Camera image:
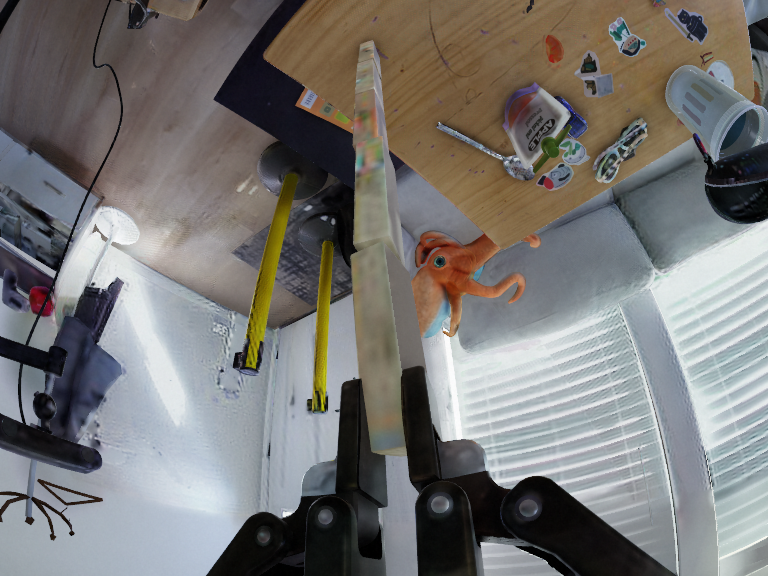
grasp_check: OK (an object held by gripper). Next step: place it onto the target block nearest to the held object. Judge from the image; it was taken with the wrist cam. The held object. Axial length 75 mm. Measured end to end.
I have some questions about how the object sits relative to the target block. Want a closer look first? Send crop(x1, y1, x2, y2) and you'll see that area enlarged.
crop(260, 220, 550, 510)
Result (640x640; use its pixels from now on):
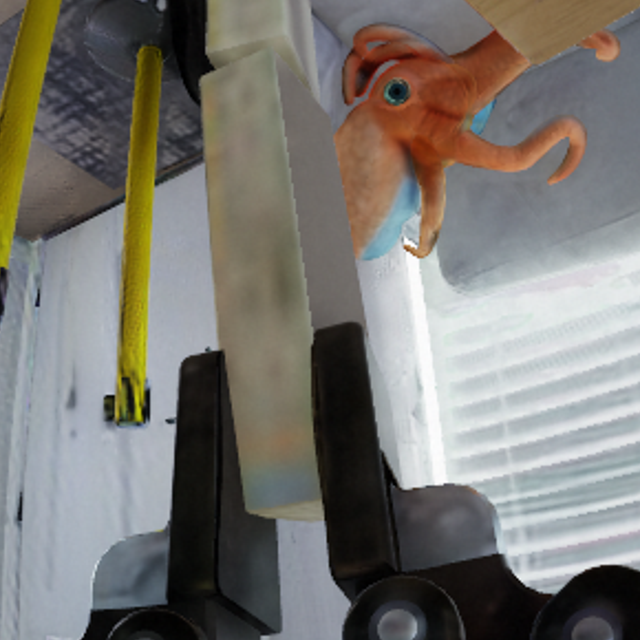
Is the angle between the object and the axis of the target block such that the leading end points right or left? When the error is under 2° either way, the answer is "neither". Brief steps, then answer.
Leading end at [267, 96]
50 mm back along its center line: [297, 351]
If it were straight, that would be at [280, 352]
The difference has a component of 17.1 px right
At about 6.52 px/mm, that's 17.1 / 6.52 = 2.6 mm
Its back end leans asin(2.6 / 50) = 3° that way, so its leading end points left
Answer: Left
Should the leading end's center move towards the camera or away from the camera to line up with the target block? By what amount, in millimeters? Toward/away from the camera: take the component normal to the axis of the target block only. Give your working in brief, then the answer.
Leading end at [267, 96], target block at [266, 86]
Gap along the axis ≈ 0.9 mm
Pushed straight on, it lands at [267, 93]
Its miss has a component of 7.0 px away from the camera
Scale that way ≈ 3.38 px/mm
Offset = 7.0 / 3.38 = 2.1 mm
Answer: Towards, 2.1 mm
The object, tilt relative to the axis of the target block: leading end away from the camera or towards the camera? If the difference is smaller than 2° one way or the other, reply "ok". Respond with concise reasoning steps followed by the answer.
Leading end at [267, 96]
50 mm back along its center line: [297, 351]
If it were straight, that would be at [280, 352]
The difference has a component of 0.3 px away from the camera
At about 2.11 px/mm, that's 0.3 / 2.11 = 0.1 mm
Its back end leans asin(0.1 / 50) = 0° that way
Answer: ok
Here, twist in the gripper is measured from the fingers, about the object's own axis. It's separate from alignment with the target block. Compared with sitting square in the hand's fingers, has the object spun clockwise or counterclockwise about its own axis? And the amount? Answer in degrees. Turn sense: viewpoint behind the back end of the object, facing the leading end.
Counterclockwise, 11°
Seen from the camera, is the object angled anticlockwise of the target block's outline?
Yes
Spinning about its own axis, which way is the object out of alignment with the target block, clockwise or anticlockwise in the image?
It's out anticlockwise.
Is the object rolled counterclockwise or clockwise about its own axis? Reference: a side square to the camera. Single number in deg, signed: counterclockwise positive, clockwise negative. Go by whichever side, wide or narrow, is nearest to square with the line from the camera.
24
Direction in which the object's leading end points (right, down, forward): [-0.10, -0.82, 0.57]
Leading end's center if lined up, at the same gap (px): [266, 89]
